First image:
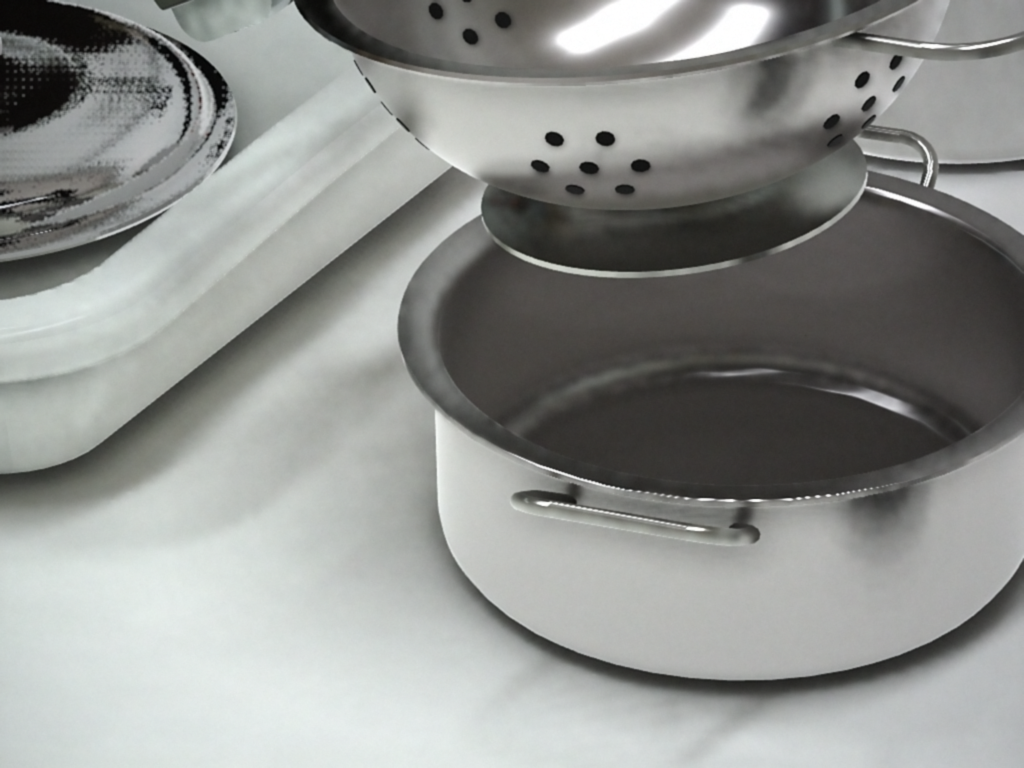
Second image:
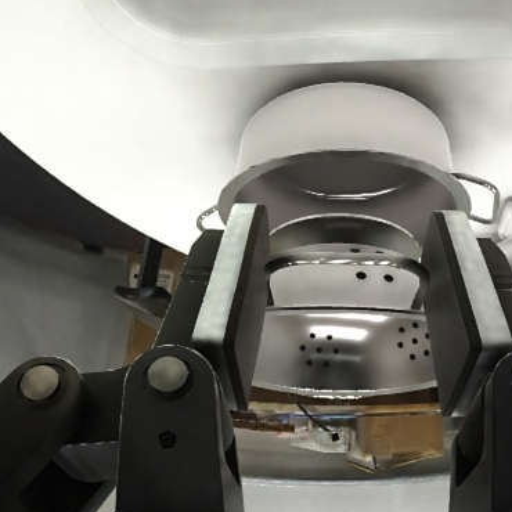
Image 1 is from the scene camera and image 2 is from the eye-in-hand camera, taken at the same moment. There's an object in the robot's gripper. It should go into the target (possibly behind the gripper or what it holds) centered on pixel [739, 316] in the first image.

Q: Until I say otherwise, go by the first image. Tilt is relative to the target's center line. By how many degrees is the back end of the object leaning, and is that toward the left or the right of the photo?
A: 6°, toward the left.

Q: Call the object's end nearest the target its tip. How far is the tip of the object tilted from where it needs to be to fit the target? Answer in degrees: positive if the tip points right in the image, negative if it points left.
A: +6°

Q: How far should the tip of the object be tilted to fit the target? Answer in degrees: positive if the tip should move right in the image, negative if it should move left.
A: -6°

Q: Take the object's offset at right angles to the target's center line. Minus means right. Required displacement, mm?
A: -10 mm

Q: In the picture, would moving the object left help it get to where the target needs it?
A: No

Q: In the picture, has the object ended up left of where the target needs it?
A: Yes

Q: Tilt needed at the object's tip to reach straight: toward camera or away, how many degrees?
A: Away, 3°

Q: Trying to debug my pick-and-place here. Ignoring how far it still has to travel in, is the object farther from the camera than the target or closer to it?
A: Farther

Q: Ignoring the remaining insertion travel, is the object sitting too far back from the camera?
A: Yes.

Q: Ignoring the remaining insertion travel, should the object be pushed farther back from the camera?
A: No.
